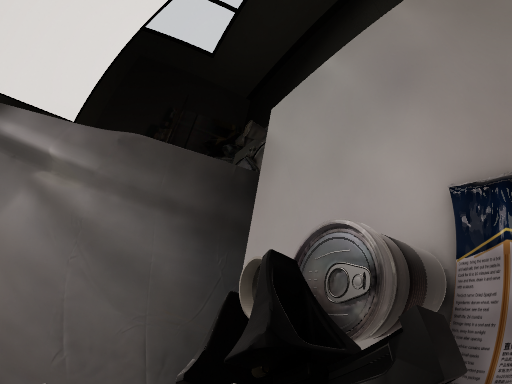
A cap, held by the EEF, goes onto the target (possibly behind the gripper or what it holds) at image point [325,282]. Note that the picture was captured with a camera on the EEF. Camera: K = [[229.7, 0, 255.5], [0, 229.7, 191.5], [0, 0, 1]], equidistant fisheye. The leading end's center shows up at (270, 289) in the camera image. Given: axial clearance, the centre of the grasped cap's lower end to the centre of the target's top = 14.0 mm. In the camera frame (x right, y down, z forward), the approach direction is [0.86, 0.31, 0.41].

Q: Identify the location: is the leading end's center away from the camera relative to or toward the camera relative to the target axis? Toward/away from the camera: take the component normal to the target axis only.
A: Away
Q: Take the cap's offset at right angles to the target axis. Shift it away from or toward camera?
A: Toward
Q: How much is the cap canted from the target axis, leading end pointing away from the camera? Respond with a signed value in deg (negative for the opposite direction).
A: 6
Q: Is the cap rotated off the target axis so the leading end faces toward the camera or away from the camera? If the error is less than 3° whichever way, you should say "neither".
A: Away
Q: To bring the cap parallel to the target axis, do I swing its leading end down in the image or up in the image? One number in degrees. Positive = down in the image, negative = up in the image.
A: 6
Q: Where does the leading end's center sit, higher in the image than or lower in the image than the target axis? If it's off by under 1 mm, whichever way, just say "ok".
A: Lower
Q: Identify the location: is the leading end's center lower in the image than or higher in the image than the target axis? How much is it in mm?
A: Lower, 7 mm
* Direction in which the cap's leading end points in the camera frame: [0.81, 0.25, 0.53]
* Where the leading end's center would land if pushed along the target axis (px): (288, 291)
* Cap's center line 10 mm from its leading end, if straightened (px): (256, 287)
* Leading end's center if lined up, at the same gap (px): (306, 280)
